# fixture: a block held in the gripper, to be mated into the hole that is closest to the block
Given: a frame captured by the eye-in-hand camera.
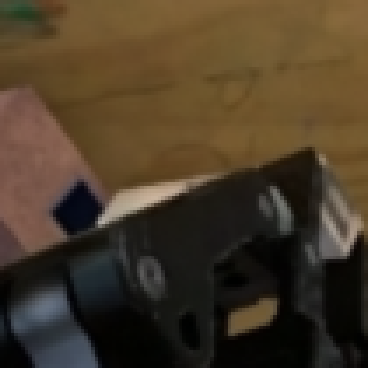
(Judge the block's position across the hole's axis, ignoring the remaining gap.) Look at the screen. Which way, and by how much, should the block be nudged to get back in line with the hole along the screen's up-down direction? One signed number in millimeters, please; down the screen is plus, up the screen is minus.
-3.7 mm
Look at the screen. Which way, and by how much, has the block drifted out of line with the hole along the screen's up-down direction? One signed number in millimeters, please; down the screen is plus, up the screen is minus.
+3.7 mm
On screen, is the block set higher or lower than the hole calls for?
lower
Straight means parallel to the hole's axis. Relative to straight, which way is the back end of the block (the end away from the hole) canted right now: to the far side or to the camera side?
Far side
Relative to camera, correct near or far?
Near
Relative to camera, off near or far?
Far
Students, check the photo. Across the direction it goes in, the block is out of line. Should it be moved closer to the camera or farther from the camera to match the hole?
Closer
